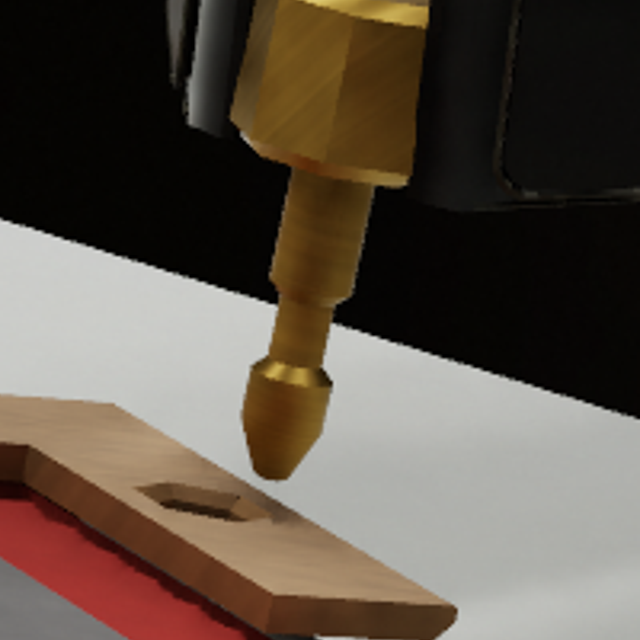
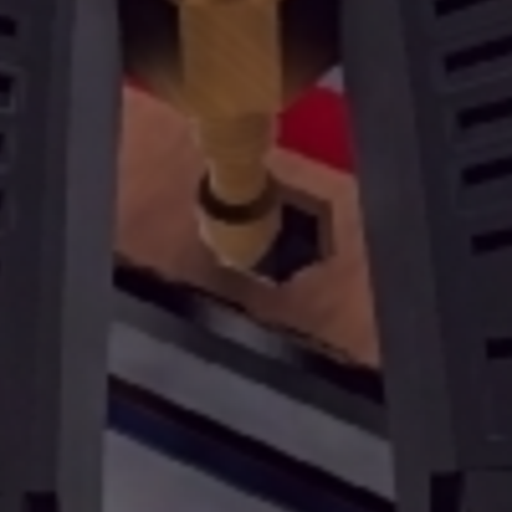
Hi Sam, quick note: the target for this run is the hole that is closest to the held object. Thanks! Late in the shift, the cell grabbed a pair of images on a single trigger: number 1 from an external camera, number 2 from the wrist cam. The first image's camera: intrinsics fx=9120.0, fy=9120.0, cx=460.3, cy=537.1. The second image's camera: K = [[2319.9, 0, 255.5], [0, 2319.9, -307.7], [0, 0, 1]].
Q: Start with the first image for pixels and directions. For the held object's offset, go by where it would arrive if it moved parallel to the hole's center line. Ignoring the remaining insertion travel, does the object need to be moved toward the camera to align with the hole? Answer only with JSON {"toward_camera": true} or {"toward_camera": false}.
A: {"toward_camera": true}

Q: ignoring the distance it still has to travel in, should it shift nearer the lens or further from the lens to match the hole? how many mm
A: nearer the lens, 2.2 mm

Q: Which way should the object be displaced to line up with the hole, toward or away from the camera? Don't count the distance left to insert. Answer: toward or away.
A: toward

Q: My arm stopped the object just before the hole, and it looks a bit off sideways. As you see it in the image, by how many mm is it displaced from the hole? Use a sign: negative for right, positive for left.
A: -4.3 mm
